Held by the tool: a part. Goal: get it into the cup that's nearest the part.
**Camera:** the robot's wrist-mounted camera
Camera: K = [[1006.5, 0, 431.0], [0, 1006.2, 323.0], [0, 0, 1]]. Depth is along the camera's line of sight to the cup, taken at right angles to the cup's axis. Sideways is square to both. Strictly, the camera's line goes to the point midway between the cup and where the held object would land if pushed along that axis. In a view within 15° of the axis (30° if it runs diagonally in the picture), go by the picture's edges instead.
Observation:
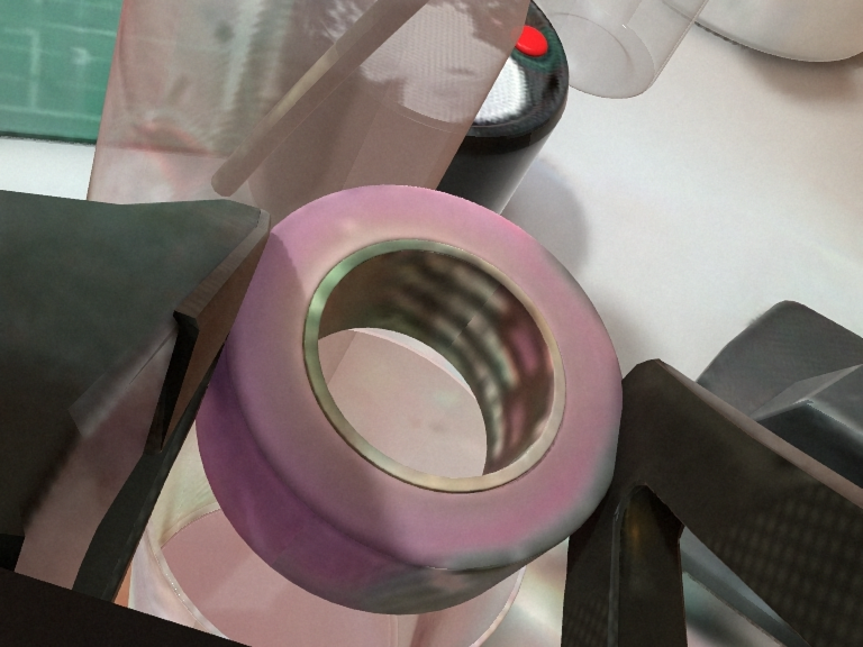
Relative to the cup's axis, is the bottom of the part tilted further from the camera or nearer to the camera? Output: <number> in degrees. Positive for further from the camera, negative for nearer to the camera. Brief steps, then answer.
If it were straight, the part would be seen about 35° from end-on
It's seen about 31° from end-on
Its top leans 35 - 31 = 4° nearer to the camera, so its bottom points further from the camera
Answer: 4
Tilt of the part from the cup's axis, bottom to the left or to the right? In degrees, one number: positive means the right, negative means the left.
-4
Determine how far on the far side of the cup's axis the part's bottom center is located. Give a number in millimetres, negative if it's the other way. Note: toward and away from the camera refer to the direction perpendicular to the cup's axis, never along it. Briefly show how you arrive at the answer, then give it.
Bottom at [384, 425], cup at [348, 486]
Gap along the axis ≈ 26.5 mm
Pushed straight in, it lands at [325, 524]
Its miss has a component of 43.5 px nearer to the camera
Scale that way ≈ 6.55 px/mm
Offset = 43.5 / 6.55 = 6.6 mm
Answer: -6.6
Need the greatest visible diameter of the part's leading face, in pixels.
378
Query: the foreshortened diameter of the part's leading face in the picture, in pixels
327
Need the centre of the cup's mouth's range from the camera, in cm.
14.0 cm
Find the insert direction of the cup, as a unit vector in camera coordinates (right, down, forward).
[-0.33, 0.57, 0.75]
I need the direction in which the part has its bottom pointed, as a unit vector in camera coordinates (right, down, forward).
[-0.36, 0.48, 0.80]
